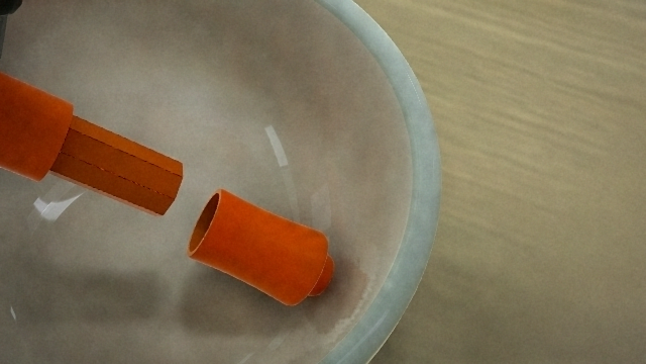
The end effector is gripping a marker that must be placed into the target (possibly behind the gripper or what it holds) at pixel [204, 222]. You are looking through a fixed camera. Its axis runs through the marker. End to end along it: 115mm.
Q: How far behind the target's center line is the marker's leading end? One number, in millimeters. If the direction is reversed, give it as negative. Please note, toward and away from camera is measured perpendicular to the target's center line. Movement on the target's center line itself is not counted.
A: -4
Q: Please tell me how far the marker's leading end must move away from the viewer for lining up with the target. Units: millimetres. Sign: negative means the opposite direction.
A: 4
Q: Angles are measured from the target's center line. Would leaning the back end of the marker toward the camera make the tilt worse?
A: Yes
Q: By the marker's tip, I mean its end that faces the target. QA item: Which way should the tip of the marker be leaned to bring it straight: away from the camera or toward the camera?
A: The tip should be leaned 11° toward the camera.
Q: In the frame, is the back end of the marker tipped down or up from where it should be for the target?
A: down
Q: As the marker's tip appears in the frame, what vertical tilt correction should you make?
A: Tip tilted down
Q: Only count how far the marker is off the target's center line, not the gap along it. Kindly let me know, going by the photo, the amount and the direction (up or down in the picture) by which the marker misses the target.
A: Up, 3 mm
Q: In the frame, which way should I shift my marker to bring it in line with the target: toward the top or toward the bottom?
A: bottom
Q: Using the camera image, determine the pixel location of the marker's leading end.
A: (168, 189)
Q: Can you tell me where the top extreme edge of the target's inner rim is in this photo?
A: (218, 192)
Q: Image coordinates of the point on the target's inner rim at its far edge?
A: (198, 219)
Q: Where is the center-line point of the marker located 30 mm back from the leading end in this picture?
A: (40, 136)
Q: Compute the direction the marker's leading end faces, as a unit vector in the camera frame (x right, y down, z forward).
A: [0.80, 0.37, 0.46]
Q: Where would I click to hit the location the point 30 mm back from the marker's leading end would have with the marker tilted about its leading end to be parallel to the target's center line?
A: (41, 129)
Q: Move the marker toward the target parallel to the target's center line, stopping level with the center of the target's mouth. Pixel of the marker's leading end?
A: (213, 210)
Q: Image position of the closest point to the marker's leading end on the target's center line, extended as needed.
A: (159, 201)
